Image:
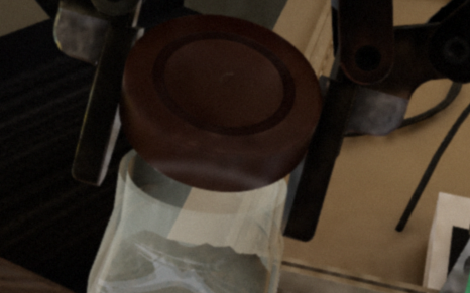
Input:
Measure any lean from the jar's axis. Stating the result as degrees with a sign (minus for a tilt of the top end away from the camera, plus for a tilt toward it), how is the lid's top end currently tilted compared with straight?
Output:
+22.9°

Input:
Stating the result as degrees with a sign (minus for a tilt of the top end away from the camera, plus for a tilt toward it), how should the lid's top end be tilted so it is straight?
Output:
-22.9°

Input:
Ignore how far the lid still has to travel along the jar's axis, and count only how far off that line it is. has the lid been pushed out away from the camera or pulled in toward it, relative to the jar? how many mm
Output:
pushed out away from the camera, 7.9 mm

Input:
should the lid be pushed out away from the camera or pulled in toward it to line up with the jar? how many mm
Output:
pulled in toward the camera, 7.9 mm

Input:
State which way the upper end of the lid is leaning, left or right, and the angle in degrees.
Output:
Right, 4.1 degrees

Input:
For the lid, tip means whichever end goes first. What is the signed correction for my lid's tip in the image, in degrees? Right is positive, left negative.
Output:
4.1°
